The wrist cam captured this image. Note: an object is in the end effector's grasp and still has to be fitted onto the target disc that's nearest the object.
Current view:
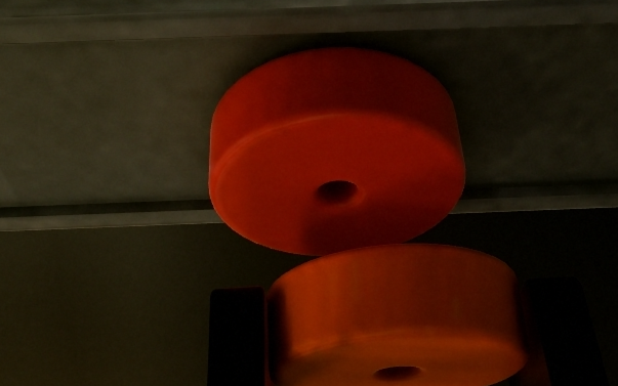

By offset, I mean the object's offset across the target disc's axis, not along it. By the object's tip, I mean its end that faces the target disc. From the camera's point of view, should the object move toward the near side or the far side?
Toward the near side.

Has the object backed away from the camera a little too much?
Yes

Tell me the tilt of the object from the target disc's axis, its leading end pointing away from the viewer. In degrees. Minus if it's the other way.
-8

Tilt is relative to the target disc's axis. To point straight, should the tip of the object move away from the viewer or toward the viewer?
away

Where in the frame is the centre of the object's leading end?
(390, 289)

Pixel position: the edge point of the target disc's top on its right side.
(467, 187)

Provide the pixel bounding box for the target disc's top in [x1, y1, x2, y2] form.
[209, 117, 467, 260]

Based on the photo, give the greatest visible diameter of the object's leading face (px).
250 px

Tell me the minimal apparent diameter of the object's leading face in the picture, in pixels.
85 px

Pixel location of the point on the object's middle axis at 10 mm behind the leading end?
(397, 362)

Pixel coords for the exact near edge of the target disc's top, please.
(328, 116)

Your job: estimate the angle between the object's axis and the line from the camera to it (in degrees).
71°

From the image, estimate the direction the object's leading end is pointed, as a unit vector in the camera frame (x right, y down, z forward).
[-0.05, -0.86, 0.50]

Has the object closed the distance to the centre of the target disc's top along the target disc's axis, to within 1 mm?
no

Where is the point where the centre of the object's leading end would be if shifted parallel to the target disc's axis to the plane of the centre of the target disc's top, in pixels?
(385, 238)
